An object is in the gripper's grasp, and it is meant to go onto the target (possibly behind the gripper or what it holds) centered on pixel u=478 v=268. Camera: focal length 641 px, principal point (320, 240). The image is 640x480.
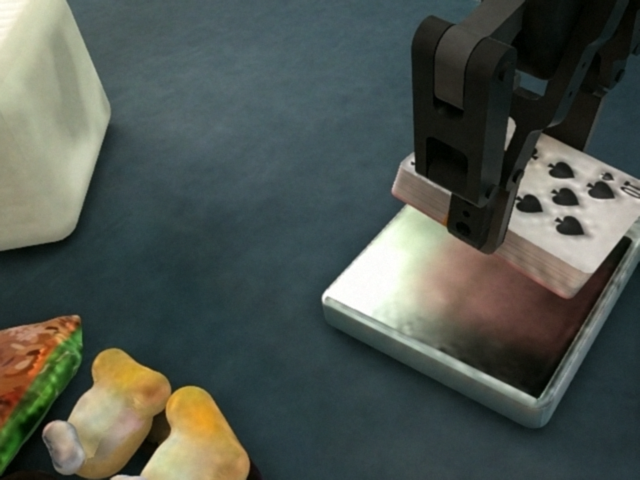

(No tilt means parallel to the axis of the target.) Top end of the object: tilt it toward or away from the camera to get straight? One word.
away
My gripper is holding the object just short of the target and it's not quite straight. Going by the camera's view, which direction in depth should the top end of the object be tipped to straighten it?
Away from the camera
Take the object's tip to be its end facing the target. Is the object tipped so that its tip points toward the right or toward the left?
Its tip points toward the left.
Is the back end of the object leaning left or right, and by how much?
Right, 8°
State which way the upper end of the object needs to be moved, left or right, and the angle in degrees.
Left, 8 degrees
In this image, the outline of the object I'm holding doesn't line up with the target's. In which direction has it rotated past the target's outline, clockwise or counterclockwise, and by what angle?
Clockwise, 5°.
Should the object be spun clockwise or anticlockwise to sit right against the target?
anticlockwise
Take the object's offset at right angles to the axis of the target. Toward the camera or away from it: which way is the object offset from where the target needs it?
Away
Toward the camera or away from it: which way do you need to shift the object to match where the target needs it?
Toward
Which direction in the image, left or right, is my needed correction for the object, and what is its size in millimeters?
Left, 12 mm
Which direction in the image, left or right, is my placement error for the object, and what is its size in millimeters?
Right, 12 mm
